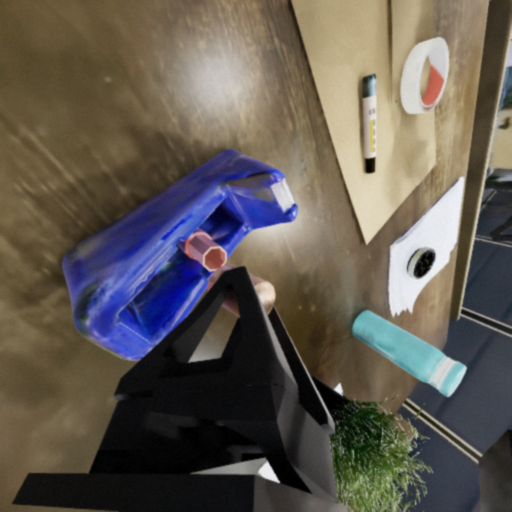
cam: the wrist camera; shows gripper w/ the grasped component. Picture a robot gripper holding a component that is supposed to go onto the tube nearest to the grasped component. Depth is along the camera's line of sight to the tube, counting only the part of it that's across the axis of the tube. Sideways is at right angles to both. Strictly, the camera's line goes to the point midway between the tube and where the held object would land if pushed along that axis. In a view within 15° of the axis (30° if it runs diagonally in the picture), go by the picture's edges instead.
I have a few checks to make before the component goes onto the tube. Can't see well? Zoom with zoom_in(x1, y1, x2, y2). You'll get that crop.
zoom_in(160, 230, 260, 330)
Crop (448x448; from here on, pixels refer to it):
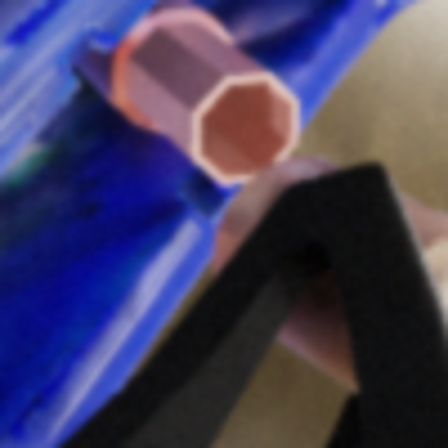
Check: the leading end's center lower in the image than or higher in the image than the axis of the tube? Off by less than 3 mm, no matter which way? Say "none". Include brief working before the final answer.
Leading end at (285, 238), tube at (246, 129)
Gap along the axis ≈ 26.1 mm
Pushed straight on, it lands at (216, 173)
Its miss has a component of 53.3 px toward the bottom of the picture
Scale that way ≈ 6.02 px/mm
Offset = 53.3 / 6.02 = 8.9 mm
Answer: Lower
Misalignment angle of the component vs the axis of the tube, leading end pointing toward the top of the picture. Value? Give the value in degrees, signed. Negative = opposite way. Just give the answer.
-9
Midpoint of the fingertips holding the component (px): (391, 240)
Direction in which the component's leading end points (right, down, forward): [-0.67, -0.24, 0.70]
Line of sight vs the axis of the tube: 32°
